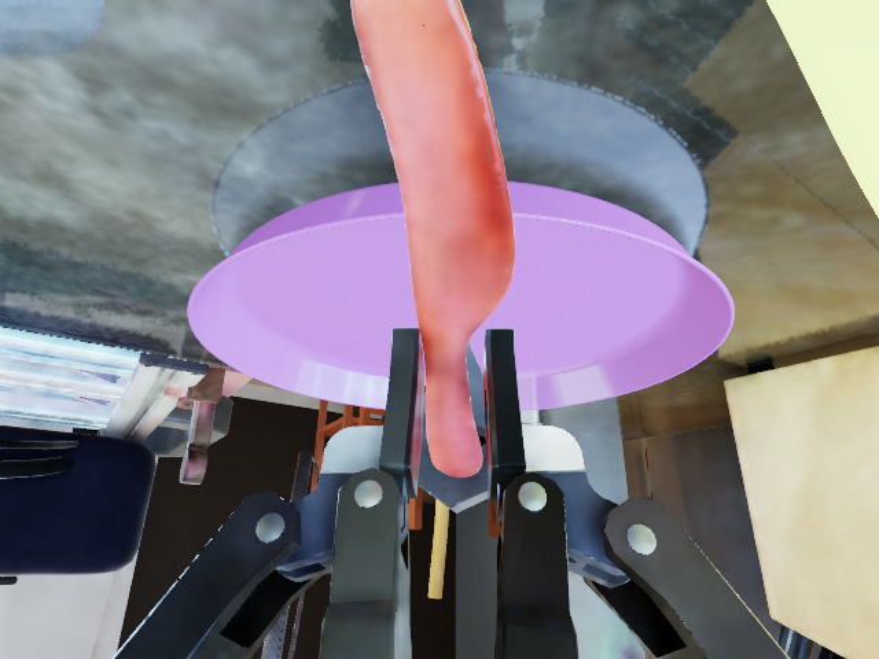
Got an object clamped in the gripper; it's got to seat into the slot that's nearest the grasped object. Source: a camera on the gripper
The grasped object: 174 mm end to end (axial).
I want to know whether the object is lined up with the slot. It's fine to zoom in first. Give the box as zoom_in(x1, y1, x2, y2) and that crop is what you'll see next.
zoom_in(310, 380, 520, 590)
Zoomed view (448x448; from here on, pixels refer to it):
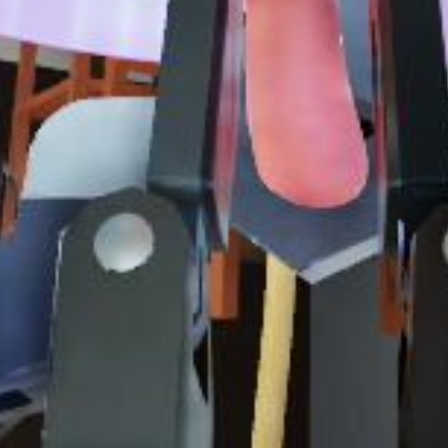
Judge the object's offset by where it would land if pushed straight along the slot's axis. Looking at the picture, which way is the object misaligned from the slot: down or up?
Down
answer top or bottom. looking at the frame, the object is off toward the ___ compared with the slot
bottom
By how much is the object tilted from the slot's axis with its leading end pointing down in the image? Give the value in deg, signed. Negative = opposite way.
15
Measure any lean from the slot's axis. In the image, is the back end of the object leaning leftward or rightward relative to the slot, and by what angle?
Rightward, 4°
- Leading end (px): (313, 201)
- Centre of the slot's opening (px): (310, 116)
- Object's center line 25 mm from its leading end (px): (311, 143)
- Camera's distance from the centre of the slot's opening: 21.4 cm
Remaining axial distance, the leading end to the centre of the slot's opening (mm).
Unclear from nearly end-on: roughly 0 to 14 mm. A look from the side would help.
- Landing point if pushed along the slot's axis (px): (313, 202)
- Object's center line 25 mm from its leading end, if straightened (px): (300, 182)
